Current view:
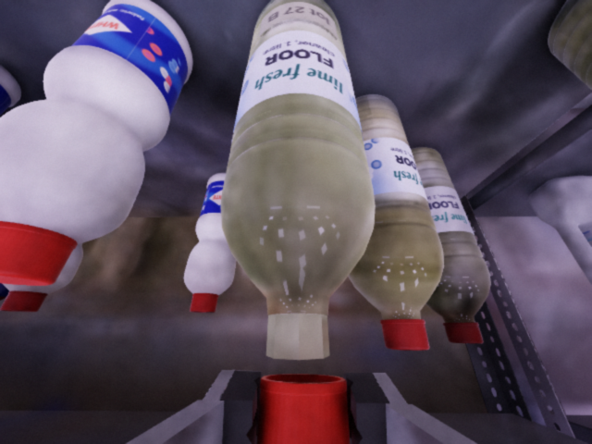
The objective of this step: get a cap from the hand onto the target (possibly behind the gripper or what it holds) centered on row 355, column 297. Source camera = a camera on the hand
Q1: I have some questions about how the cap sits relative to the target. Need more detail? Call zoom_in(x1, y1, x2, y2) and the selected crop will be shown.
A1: zoom_in(240, 284, 400, 444)
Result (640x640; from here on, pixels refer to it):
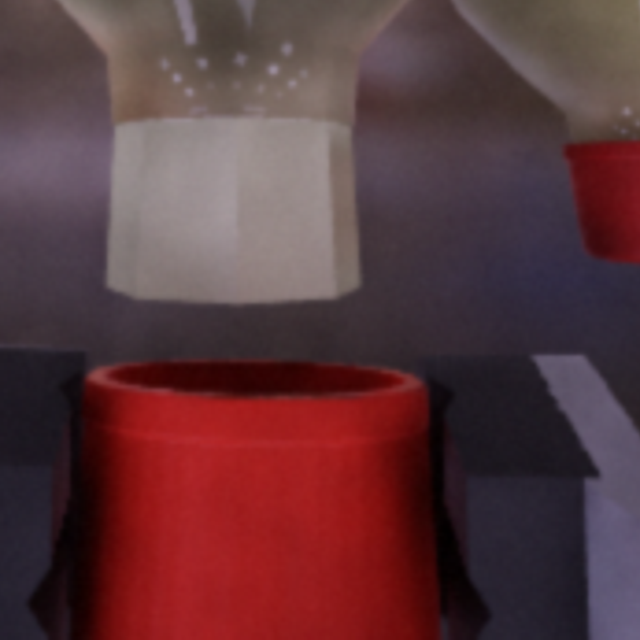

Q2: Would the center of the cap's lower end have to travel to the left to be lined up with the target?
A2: Yes

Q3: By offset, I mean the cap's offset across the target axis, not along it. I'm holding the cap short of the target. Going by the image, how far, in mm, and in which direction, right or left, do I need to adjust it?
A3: 2.0 mm, left

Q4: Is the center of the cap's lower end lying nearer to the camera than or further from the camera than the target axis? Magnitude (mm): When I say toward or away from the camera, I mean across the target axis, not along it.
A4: Hard to tell from this view: somewhere between 13.0 mm nearer and 1.0 mm further. I'd look again from closer, or from another side.

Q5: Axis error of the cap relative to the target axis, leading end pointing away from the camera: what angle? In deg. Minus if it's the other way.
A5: +5
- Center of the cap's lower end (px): (254, 375)
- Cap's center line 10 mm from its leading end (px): (254, 523)
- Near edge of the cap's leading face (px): (256, 398)
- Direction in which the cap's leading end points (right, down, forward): [0.01, -0.85, 0.53]
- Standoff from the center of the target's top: 6.1 mm
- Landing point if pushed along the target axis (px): (253, 295)
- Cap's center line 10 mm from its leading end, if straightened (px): (255, 520)
